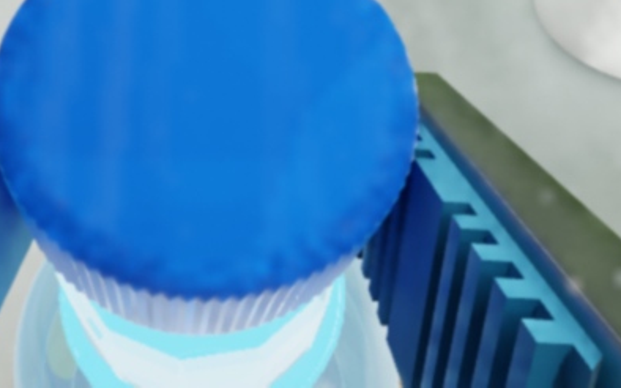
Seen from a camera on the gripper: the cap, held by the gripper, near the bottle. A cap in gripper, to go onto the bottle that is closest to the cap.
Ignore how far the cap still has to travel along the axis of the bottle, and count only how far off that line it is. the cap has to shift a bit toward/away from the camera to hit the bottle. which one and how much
toward, 5.0 mm
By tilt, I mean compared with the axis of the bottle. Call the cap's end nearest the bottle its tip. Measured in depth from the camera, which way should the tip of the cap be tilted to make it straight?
Toward the camera
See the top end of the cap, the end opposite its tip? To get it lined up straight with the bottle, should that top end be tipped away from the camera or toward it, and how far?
Away from the camera, 7 degrees.
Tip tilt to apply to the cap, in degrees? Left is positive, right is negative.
-3°
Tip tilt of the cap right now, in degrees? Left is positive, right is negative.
+3°
